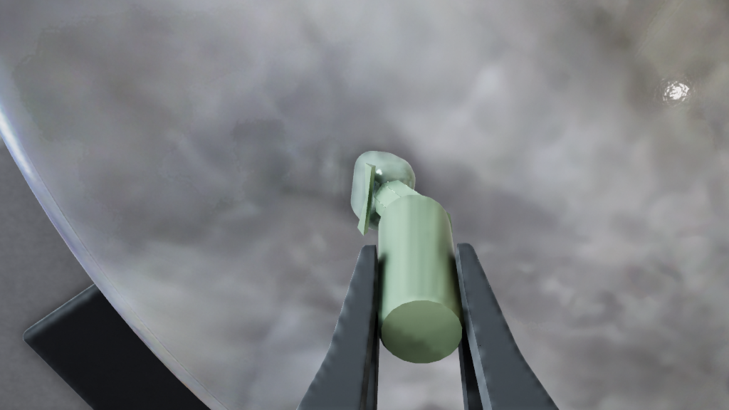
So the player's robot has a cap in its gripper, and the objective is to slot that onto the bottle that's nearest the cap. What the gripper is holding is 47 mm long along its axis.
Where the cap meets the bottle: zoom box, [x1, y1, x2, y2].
[310, 120, 580, 390]
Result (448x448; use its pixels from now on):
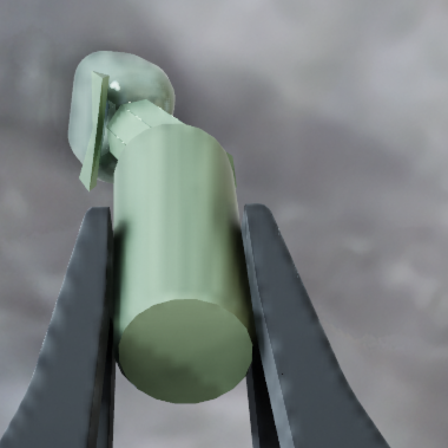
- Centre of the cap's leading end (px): (172,175)
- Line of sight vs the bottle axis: 24°

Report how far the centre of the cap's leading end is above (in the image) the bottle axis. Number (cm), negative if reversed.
0.34

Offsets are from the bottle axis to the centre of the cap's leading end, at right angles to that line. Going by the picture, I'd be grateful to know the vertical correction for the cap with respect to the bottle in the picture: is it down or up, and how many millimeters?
Down, 3.4 mm
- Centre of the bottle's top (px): (197,180)

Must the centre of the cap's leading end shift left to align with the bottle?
No

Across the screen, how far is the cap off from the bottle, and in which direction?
7.1 mm to the left
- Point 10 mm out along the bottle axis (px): (215,195)

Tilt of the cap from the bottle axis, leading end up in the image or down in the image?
Up

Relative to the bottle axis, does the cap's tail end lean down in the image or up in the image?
Down
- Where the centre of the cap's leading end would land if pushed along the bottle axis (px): (160,165)
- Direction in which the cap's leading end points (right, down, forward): [0.05, -0.45, 0.89]

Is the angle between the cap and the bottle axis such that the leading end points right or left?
Right

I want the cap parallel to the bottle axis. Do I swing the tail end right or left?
Right
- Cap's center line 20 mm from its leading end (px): (177,237)
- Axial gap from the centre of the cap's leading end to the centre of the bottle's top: 0.75 cm

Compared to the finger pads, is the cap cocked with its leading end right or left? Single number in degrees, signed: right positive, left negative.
0
